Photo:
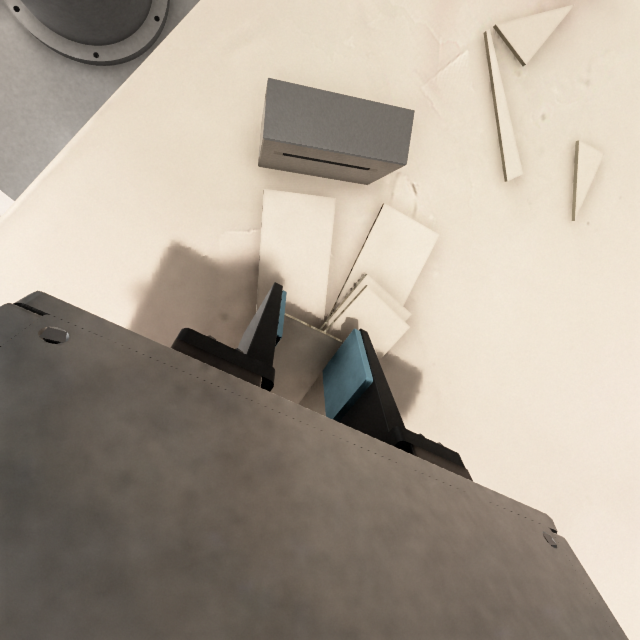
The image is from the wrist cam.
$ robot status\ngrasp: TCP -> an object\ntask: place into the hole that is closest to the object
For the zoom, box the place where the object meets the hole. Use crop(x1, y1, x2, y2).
crop(150, 40, 540, 430)
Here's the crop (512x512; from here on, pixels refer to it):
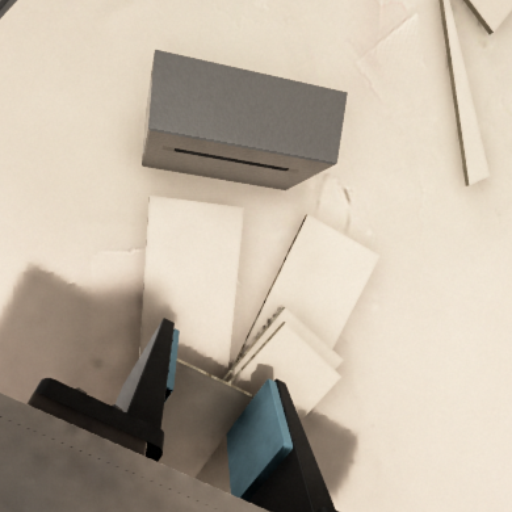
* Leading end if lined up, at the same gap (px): x=208, y=378
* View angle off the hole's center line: 76°

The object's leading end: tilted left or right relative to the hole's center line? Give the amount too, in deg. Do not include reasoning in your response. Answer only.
Right, 26°
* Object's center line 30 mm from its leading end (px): x=169, y=439
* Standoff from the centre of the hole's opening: 71.3 mm
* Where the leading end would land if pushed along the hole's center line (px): x=236, y=163

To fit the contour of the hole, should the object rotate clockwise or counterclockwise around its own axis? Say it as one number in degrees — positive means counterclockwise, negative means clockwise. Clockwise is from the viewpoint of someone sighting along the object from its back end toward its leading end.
+5
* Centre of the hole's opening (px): x=232, y=160

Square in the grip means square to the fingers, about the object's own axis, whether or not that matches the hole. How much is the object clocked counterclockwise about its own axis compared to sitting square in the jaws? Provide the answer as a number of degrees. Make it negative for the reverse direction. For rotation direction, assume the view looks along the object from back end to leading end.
-7
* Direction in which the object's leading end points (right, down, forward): [0.54, -0.78, -0.31]

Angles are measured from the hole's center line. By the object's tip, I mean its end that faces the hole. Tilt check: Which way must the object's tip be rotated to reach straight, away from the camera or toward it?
The tip must be rotated 12° away from the camera.

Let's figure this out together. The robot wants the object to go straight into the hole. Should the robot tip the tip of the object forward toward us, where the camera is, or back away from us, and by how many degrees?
Back away from us, 12 degrees.
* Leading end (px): x=212, y=376
